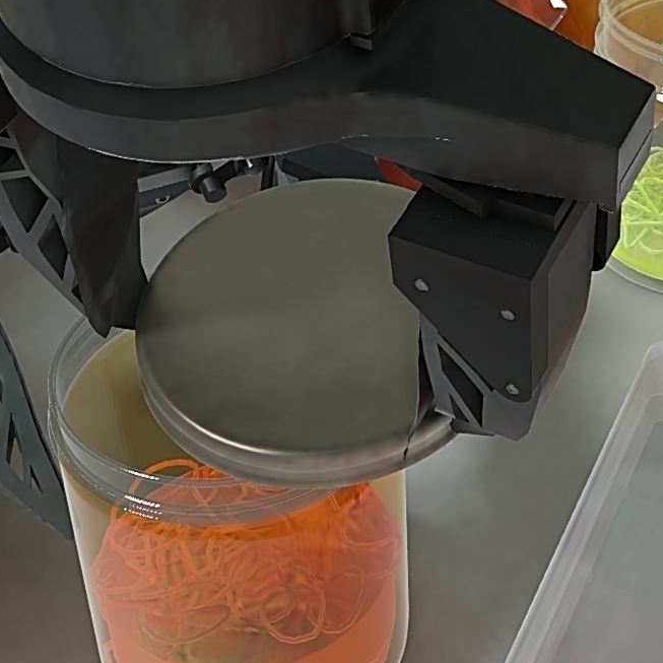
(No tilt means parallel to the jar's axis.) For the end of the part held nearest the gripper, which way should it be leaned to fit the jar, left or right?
right

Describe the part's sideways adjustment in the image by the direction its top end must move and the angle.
Right, 4°

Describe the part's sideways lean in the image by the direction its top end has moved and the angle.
Left, 4°

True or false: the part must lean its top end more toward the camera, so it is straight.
False

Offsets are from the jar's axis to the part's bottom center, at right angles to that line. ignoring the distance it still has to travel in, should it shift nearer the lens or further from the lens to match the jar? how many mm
further from the lens, 9.4 mm

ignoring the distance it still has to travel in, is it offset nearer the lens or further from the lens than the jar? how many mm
nearer the lens, 9.4 mm

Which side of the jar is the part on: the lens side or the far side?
the lens side

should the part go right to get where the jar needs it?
no

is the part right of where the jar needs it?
yes
